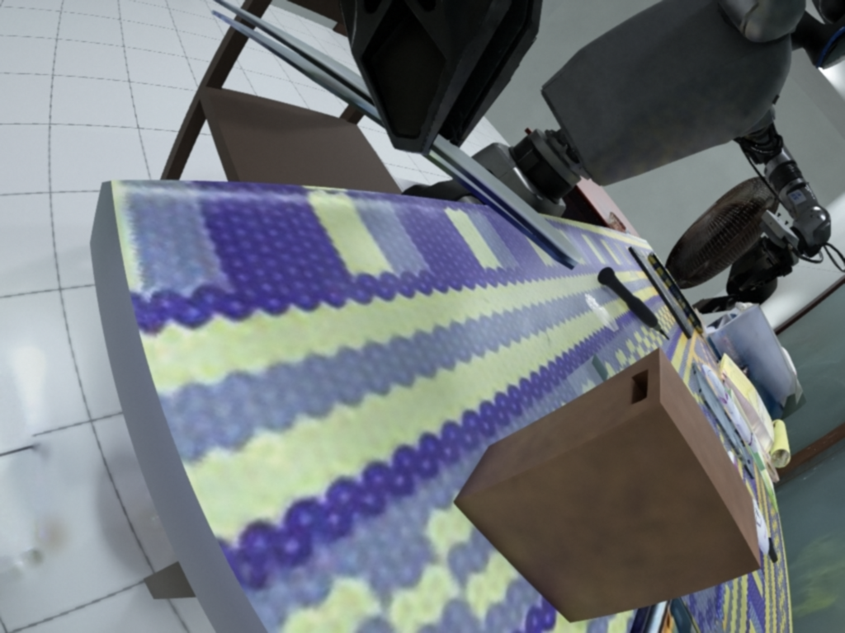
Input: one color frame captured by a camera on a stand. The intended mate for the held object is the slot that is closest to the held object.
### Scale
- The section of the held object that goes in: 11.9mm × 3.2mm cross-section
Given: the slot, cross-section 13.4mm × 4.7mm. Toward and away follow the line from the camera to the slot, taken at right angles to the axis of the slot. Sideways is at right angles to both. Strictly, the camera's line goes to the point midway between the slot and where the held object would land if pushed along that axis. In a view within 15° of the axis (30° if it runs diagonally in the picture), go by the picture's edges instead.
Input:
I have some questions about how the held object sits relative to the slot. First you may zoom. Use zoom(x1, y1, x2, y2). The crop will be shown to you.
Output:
zoom(420, 0, 840, 420)
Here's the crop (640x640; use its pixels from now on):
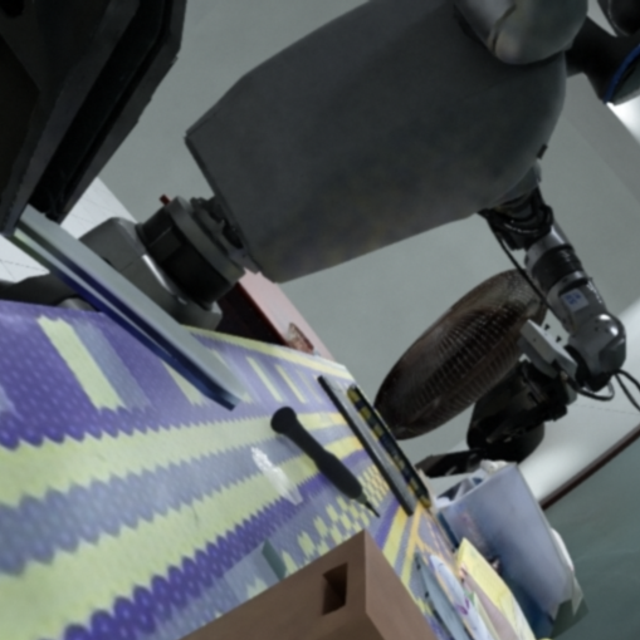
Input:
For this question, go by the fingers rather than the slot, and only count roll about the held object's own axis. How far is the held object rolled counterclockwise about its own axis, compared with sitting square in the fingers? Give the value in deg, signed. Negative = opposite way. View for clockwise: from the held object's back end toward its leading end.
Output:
3
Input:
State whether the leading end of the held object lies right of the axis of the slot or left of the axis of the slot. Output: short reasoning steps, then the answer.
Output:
Leading end at (239, 400), slot at (333, 588)
Gap along the axis ≈ 29.1 mm
Pushed straight in, it lands at (376, 585)
Its miss has a component of 37.3 px right
Scale that way ≈ 7.55 px/mm
Offset = 37.3 / 7.55 = 4.9 mm
=> Right
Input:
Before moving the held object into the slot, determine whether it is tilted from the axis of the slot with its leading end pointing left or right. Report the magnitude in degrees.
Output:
9° right
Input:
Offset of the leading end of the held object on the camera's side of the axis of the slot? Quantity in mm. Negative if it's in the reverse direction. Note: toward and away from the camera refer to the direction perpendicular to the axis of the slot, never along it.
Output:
8.0
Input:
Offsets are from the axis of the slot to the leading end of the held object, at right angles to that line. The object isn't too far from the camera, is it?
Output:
No, it isn't.
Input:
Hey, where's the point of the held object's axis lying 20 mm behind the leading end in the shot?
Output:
(111, 291)
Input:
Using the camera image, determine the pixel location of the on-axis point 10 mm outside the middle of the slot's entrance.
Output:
(292, 533)
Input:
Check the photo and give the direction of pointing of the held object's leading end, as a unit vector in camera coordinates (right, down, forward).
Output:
[0.74, 0.66, -0.12]
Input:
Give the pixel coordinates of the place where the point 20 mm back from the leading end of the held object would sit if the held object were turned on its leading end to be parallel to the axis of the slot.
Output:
(129, 271)
